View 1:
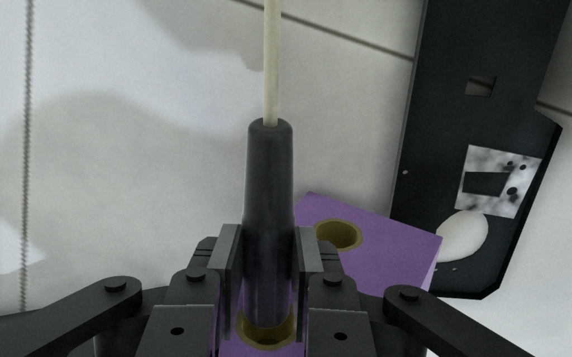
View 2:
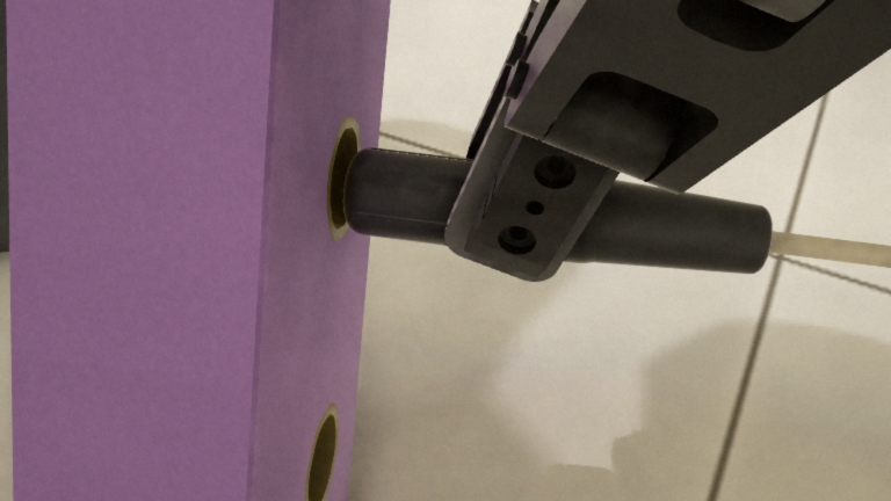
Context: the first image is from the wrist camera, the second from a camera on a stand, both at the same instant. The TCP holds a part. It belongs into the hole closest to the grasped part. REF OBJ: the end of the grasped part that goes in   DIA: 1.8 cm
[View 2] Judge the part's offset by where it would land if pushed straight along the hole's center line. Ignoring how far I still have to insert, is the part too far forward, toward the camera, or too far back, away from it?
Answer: It's too far back.
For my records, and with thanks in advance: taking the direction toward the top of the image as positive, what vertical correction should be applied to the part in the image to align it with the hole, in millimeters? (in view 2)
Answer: +2.0 mm
